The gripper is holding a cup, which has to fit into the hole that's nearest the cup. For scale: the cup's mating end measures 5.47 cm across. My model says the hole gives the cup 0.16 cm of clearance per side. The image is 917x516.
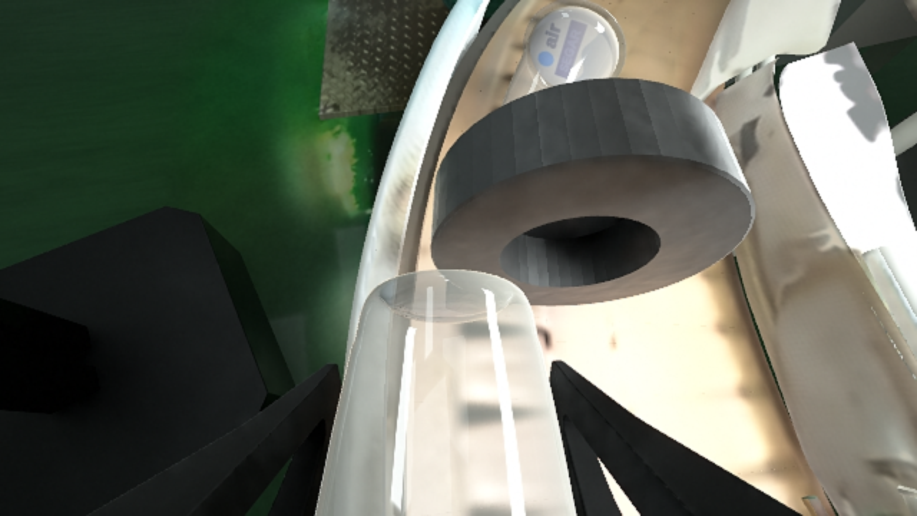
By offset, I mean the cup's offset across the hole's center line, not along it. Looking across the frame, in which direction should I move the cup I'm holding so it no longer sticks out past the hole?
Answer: To the right.

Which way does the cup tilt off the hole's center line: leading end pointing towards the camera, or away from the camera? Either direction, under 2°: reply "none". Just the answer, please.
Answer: none

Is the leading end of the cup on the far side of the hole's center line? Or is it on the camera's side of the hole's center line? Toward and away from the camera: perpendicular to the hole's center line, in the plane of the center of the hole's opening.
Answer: camera's side

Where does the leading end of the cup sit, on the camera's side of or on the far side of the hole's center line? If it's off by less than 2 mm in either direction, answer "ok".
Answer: camera's side

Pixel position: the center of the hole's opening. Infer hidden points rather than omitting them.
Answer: (575, 258)

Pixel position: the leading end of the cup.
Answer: (447, 297)

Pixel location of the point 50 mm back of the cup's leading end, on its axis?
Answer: (446, 490)

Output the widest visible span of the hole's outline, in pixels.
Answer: 163 px

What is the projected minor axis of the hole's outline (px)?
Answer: 69 px

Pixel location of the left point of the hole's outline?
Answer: (499, 262)

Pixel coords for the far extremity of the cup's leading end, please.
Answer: (459, 318)

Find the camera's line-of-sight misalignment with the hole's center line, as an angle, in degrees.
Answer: 64.1°

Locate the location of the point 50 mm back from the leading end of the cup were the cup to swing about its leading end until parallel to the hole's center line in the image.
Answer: (440, 491)

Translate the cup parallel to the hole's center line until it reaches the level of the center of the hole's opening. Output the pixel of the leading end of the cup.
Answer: (449, 230)

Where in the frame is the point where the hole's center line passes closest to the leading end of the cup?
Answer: (584, 319)

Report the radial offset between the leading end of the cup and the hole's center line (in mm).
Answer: 51.1 mm
